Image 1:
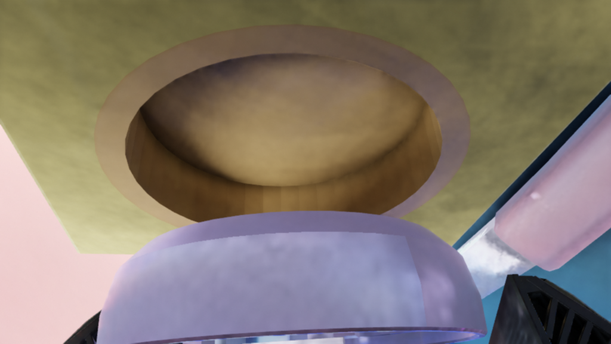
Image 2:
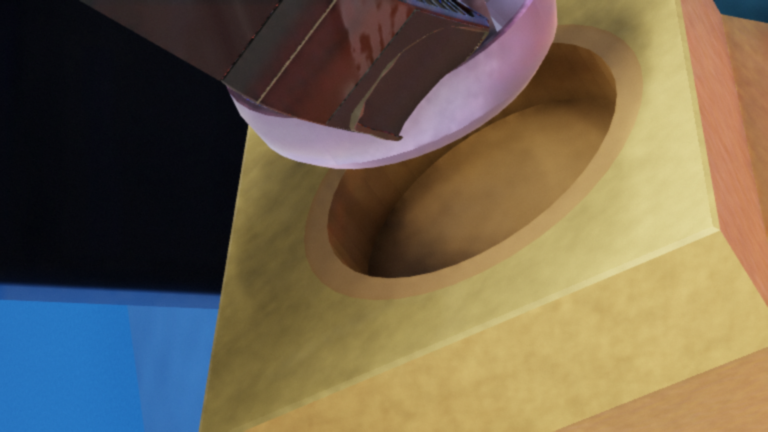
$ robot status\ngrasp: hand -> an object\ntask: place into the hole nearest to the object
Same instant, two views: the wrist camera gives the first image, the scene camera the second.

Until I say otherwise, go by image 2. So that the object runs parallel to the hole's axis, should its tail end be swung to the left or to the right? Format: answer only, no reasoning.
Left

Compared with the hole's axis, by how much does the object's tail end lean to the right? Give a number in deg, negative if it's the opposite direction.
+10

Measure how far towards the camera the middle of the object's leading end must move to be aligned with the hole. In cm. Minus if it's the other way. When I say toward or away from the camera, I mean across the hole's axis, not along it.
+0.1
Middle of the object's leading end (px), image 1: (291, 256)
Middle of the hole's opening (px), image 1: (286, 168)
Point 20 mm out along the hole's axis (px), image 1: (289, 256)
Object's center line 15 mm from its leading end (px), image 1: (294, 340)
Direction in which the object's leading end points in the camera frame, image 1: [-0.05, -0.92, 0.39]
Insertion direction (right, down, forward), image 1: [-0.05, -0.84, 0.55]
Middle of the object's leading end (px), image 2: (411, 81)
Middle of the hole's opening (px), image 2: (467, 155)
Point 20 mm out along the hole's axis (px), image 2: (416, 81)
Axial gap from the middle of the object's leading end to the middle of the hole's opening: 2.0 cm
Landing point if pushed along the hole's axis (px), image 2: (464, 156)
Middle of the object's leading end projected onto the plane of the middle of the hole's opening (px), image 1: (288, 166)
